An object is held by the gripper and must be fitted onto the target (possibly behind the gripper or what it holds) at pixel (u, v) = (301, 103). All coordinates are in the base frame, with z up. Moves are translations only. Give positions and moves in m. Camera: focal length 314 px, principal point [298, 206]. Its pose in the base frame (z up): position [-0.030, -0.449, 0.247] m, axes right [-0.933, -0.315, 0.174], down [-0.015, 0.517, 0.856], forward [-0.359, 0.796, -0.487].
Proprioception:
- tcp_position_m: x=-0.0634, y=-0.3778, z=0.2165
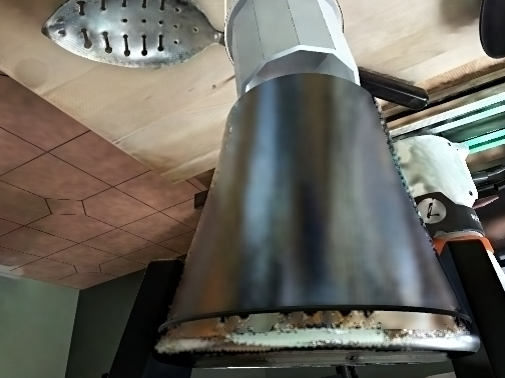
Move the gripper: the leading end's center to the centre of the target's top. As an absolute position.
x=-0.0661, y=-0.3761, z=0.1989
